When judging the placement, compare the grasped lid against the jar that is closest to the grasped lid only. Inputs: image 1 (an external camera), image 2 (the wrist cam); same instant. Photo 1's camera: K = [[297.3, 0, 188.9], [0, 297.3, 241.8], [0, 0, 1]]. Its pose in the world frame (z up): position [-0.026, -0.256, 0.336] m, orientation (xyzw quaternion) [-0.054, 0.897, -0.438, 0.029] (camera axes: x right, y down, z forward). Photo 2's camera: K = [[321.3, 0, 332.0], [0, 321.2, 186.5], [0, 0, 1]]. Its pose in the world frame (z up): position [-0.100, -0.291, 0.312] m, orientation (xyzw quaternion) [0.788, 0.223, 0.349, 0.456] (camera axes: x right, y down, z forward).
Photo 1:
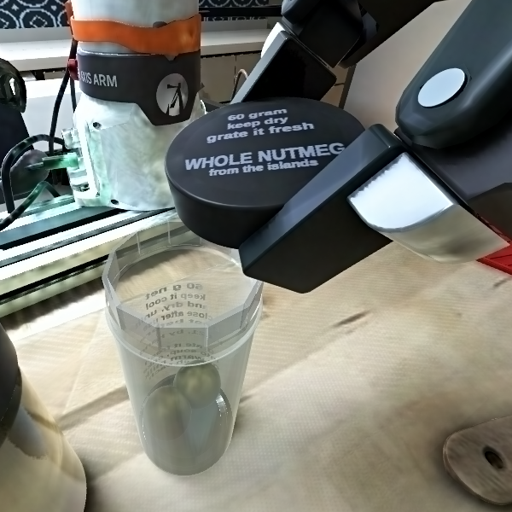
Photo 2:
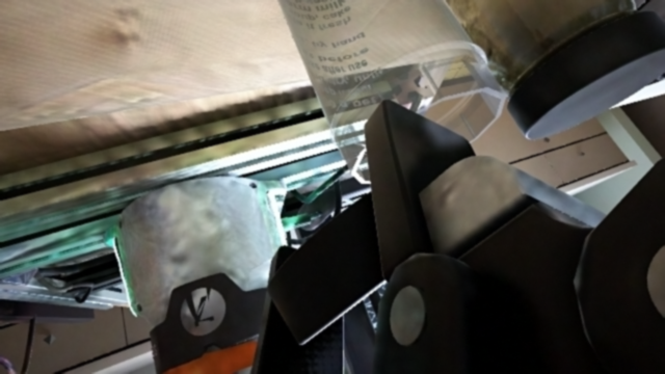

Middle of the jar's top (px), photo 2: (426,144)
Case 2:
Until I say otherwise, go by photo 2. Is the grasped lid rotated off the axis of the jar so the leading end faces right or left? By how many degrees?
14° left
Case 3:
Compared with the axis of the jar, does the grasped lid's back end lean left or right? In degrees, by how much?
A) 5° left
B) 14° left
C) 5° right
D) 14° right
D
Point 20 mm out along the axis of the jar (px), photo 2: (461,209)
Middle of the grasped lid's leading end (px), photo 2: (357,230)
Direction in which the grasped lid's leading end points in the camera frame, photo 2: [-0.57, -0.75, 0.32]
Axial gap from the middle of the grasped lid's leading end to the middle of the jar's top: 16.1 mm
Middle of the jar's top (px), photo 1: (183,262)
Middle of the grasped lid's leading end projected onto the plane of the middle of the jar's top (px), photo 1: (252,229)
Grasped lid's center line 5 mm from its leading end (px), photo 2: (370,246)
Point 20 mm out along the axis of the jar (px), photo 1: (182,199)
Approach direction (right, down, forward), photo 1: [0.00, 0.79, 0.61]
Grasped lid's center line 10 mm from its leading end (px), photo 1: (259,153)
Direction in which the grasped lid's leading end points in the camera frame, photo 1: [0.19, 0.65, 0.73]
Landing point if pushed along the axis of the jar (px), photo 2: (334,173)
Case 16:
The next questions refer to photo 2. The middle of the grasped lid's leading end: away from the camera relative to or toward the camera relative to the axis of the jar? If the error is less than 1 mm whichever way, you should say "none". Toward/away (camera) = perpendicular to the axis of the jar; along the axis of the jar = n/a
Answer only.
Toward
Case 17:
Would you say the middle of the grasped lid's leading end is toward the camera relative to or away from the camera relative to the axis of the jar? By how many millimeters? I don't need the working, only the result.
9.6 mm toward
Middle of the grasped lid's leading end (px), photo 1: (259,183)
